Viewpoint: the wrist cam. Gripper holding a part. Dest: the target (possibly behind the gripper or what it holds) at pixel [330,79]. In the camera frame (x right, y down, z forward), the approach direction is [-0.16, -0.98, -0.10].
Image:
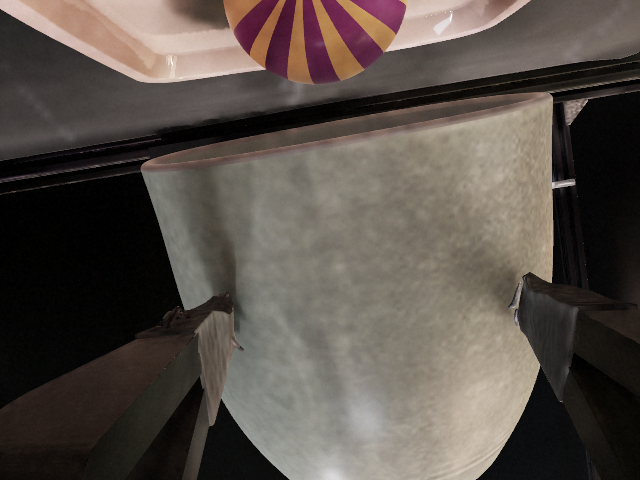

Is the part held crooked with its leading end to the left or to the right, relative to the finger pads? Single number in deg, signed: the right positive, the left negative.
-7

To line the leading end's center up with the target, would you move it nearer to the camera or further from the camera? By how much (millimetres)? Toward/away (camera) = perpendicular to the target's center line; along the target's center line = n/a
nearer, 0.2 mm

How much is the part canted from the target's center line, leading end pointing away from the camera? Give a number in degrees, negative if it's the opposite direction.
-7
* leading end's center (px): [342, 123]
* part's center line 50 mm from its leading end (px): [366, 275]
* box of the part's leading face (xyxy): [141, 90, 550, 160]
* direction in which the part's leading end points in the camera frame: [-0.16, -0.96, -0.21]
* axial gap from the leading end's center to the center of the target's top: 13.9 mm
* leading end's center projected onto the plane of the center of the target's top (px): [335, 78]
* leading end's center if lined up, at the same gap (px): [337, 124]
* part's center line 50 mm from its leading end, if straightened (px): [367, 279]
